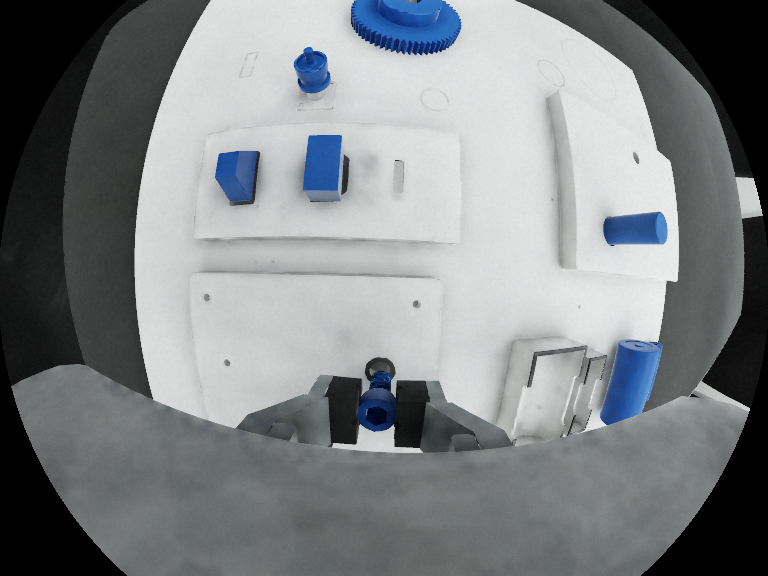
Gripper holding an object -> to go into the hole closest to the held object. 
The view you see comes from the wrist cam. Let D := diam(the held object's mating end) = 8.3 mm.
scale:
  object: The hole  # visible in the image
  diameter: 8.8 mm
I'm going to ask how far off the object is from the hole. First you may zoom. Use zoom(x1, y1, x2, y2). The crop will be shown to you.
zoom(330, 330, 430, 430)
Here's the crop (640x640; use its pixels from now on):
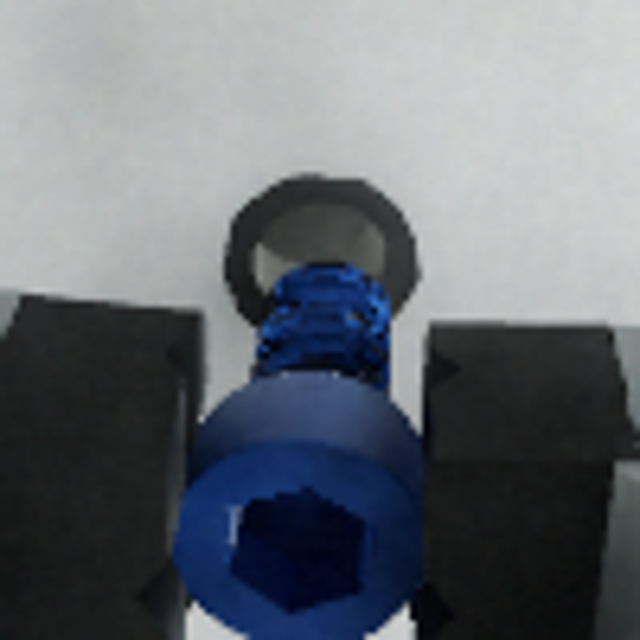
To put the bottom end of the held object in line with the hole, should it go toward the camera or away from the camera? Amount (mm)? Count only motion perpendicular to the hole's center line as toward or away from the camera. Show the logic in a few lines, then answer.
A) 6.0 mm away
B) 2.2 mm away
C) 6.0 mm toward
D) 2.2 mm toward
Leading end at (326, 314), hole at (321, 263)
Gap along the axis ≈ 3.3 mm
Pushed straight in, it lands at (322, 293)
Its miss has a component of 29.9 px away from the camera
Scale that way ≈ 13.58 px/mm
Offset = 29.9 / 13.58 = 2.2 mm
Answer: D
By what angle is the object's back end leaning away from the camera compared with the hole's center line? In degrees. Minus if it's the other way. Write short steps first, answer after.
Leading end at (326, 314)
20 mm back along its center line: (307, 464)
If it were straight, that would be at (359, 470)
The difference has a component of 13.7 px toward the camera
At about 15.58 px/mm, that's 13.7 / 15.58 = 0.9 mm
Its back end leans asin(0.9 / 20) = 3° that way, so its leading end points away from the camera
Answer: -3
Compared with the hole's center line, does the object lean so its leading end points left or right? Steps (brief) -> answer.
Leading end at (326, 314)
20 mm back along its center line: (307, 464)
If it were straight, that would be at (359, 470)
The difference has a component of 49.5 px left
At about 18.7 px/mm, that's 49.5 / 18.7 = 2.6 mm
Its back end leans asin(2.6 / 20) = 7° that way, so its leading end points right
Answer: right
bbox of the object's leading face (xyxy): [262, 256, 390, 370]
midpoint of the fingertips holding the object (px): (313, 413)
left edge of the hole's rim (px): (254, 276)
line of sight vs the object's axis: 25 degrees
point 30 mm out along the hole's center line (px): (371, 499)
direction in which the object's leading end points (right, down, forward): [0.04, -0.08, 1.00]
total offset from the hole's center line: 2.2 mm
